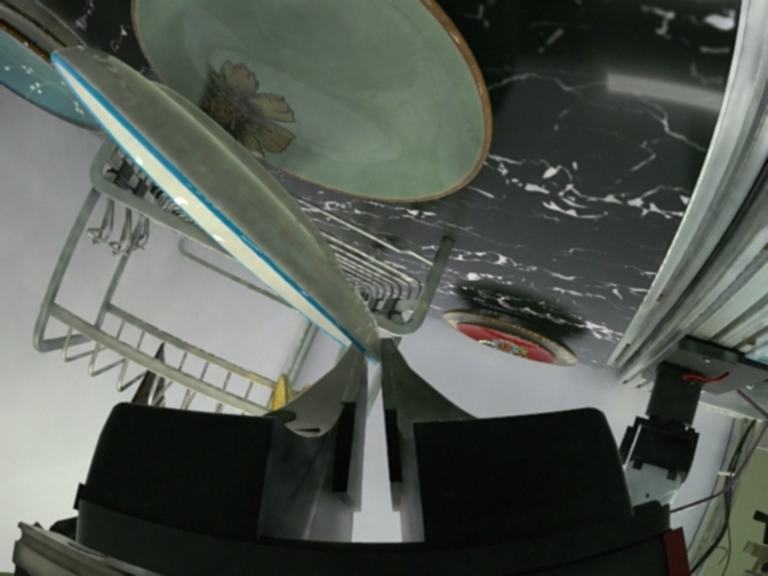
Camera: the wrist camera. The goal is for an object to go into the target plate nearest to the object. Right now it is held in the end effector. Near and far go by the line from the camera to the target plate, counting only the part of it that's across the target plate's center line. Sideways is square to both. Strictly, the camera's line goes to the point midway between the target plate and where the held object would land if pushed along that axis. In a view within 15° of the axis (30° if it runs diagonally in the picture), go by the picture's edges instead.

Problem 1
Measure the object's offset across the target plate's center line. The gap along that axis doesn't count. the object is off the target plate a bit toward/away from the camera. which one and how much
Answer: away, 8.5 mm
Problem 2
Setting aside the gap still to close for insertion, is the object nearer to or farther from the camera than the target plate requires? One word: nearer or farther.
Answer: farther
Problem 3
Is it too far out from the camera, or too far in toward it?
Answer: Too far out from the camera, 8.5 mm.
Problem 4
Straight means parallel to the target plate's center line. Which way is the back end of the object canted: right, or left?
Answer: It's canted left.
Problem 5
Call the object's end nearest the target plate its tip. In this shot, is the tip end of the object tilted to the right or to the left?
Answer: It's tilted to the right.
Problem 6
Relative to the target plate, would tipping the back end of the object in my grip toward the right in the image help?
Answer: Yes
